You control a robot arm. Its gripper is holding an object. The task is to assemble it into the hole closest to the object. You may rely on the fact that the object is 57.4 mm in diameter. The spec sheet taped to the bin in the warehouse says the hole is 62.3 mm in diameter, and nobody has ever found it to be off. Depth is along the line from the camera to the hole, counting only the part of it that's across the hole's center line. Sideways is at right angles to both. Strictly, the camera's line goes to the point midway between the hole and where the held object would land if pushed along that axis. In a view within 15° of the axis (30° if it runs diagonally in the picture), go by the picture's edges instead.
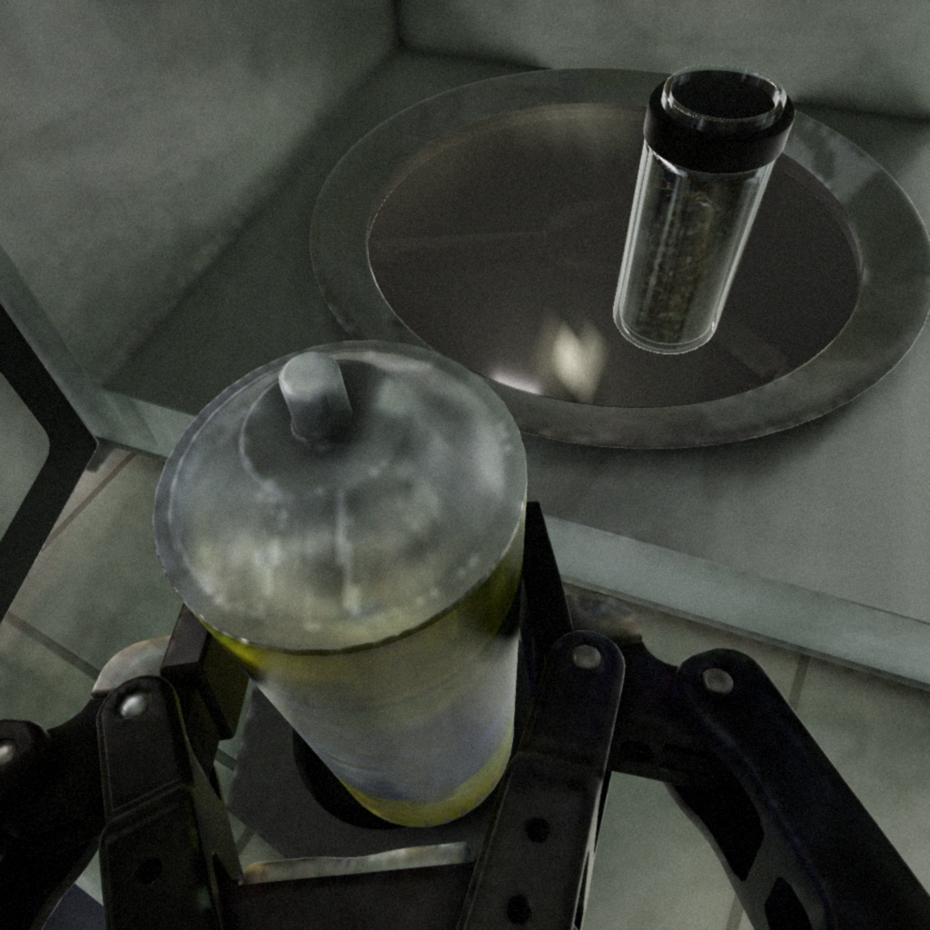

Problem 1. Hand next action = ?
Move the object 10 mm to the left and 7 mm further from the camera. Then slide it straight in.
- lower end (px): (423, 728)
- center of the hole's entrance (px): (388, 723)
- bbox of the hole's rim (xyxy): [292, 633, 483, 829]
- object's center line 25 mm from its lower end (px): (416, 704)
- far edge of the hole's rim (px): (362, 638)
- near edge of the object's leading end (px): (454, 821)
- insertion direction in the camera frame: [0.02, 0.59, 0.80]
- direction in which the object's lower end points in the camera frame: [0.04, 0.59, 0.81]
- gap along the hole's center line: 3 mm
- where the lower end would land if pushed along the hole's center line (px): (424, 730)
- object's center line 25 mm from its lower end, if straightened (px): (417, 703)
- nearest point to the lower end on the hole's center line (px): (387, 720)
